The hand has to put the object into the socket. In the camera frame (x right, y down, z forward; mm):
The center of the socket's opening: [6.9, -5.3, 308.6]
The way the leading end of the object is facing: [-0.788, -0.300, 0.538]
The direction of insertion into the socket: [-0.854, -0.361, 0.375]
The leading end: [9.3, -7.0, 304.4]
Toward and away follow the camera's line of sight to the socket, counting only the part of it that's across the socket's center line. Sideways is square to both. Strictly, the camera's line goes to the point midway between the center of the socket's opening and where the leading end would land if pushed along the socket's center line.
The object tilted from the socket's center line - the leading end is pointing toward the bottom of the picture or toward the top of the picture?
down

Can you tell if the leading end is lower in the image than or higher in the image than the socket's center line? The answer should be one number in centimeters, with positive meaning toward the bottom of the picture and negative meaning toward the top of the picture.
-0.26

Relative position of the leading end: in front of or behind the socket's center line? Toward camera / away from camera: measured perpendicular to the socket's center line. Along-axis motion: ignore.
in front

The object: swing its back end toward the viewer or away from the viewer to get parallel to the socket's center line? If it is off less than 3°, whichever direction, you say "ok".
away
